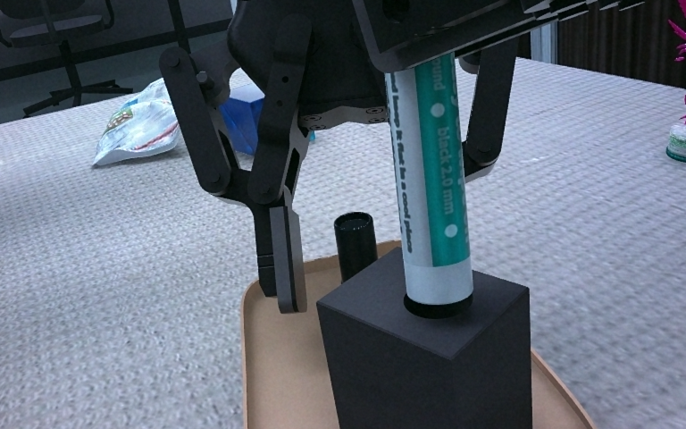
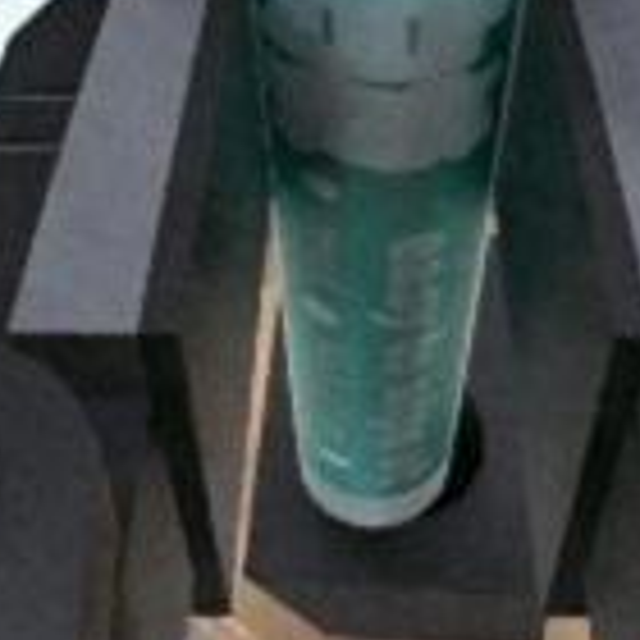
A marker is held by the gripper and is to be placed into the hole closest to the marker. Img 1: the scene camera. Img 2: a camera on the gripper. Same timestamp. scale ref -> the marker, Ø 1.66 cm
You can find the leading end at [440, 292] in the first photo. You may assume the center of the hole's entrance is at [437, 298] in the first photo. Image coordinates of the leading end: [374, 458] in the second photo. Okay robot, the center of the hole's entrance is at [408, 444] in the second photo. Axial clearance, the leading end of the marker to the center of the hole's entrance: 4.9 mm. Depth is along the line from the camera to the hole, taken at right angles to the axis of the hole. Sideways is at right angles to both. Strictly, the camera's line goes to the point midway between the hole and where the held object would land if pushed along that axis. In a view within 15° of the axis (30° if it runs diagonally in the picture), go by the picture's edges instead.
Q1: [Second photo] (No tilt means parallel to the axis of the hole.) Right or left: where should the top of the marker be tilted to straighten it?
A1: left
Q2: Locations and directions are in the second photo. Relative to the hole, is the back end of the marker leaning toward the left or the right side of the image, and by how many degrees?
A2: Toward the right side, 10.2 degrees
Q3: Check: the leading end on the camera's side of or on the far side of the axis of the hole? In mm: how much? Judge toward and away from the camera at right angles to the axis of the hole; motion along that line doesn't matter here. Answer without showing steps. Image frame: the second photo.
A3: camera's side, 1.4 mm
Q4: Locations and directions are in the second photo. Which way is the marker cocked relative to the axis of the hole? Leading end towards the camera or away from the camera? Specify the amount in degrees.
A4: towards, 1.7°
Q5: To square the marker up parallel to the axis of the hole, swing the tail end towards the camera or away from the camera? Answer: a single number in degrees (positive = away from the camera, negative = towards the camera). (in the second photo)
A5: -1.7
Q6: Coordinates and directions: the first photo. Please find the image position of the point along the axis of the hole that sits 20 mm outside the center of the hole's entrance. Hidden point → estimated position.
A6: [431, 231]
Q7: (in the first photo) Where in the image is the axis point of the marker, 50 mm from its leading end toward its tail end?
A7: [421, 92]
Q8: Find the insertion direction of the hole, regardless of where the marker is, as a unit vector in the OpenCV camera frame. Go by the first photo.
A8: [0.14, 0.89, 0.43]
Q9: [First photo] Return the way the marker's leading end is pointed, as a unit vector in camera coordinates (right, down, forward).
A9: [0.12, 0.96, 0.26]
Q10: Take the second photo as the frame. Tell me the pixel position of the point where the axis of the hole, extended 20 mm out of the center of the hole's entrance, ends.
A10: [385, 387]
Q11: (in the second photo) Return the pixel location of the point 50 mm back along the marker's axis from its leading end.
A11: [381, 210]
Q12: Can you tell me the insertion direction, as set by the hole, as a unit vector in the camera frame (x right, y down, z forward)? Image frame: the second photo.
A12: [0.15, 0.31, 0.94]
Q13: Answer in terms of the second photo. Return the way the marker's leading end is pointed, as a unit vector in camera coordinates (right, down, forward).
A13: [0.00, 0.41, 0.91]
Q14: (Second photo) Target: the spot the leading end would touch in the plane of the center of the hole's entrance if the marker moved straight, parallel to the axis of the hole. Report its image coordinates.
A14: [380, 469]
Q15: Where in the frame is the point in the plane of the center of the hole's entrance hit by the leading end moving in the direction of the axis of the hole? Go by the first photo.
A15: [441, 308]
